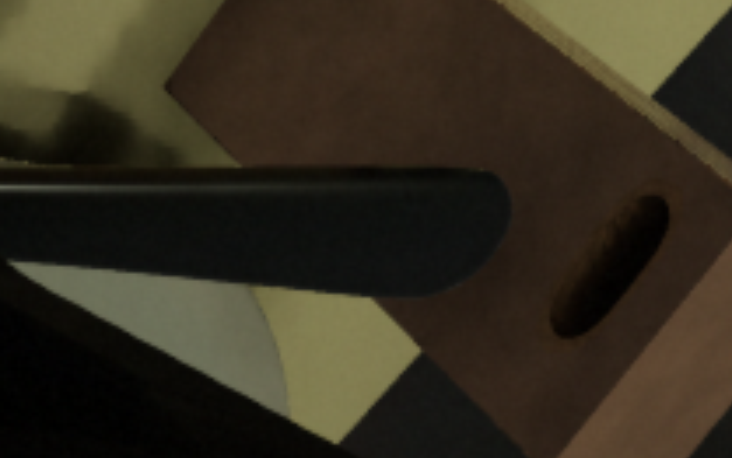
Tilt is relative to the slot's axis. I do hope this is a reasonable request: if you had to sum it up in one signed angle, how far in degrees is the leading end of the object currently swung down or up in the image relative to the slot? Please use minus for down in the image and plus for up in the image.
+12.7°
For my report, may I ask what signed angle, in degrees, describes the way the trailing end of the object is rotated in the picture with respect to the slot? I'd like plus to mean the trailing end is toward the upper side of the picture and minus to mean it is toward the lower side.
-12.7°
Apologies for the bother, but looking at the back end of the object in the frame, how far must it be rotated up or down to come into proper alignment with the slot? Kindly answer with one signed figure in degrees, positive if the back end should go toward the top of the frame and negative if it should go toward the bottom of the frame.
+12.7°
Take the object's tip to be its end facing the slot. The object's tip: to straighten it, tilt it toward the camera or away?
Away, by 12.0°.
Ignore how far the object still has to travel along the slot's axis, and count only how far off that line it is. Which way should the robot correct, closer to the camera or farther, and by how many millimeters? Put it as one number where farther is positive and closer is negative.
-3.5 mm
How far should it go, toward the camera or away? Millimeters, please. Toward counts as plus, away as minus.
+3.5 mm
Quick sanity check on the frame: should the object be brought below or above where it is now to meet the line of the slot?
Above
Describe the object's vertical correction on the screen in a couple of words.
Move it up
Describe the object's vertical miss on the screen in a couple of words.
Too far down
